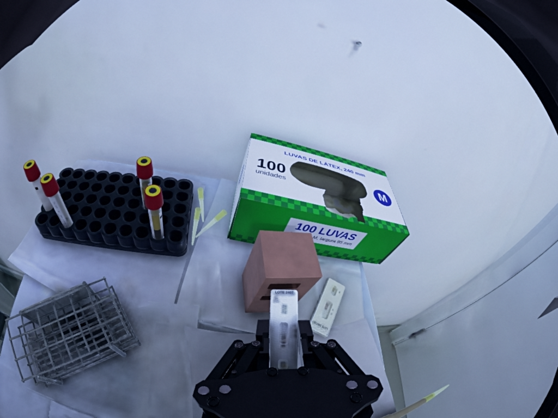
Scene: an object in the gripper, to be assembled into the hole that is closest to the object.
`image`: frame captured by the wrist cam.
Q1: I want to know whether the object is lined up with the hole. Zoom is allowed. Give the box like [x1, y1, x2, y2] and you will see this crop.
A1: [220, 260, 350, 390]
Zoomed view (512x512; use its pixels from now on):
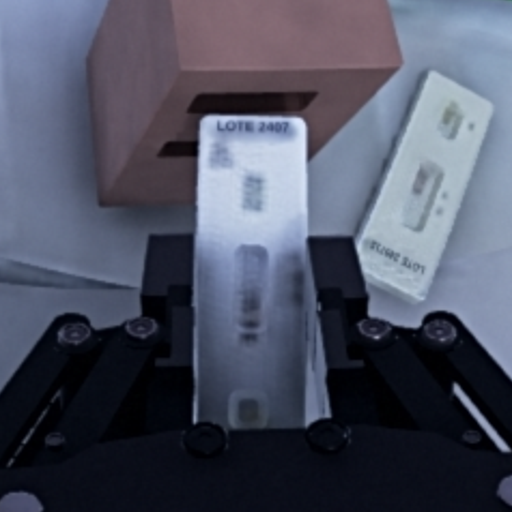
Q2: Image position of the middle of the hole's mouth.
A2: [252, 102]
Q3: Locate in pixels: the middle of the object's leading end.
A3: [252, 119]
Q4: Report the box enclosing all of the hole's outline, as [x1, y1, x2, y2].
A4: [184, 90, 321, 113]
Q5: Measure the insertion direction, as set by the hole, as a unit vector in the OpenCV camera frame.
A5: [-0.14, -0.76, 0.63]
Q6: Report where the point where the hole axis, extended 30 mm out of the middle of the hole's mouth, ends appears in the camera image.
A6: [277, 245]
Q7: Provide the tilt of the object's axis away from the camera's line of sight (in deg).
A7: 69
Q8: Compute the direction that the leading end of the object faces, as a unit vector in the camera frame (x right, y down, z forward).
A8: [0.02, -0.77, 0.63]
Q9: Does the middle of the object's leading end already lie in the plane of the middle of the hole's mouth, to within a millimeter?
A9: no
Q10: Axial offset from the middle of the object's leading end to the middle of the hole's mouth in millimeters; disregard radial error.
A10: 5 mm
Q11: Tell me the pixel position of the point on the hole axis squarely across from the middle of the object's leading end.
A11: [256, 127]
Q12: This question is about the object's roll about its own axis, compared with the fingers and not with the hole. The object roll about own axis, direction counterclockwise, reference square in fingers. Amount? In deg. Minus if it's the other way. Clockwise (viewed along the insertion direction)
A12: +1
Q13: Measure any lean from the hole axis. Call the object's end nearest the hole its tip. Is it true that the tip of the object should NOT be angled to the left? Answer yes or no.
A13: no
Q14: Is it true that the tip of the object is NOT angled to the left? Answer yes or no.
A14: yes
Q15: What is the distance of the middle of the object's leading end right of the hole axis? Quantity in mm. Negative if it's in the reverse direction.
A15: -1
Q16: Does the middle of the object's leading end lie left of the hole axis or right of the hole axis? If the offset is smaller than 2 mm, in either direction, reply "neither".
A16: neither
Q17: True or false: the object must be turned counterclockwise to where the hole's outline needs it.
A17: False
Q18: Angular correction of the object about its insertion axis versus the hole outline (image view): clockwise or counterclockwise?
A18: clockwise
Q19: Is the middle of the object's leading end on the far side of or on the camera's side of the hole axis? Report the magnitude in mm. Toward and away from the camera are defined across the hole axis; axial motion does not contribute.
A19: 5 mm to the camera's side
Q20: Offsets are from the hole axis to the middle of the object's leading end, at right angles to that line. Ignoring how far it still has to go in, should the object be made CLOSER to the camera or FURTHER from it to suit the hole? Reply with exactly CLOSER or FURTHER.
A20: FURTHER
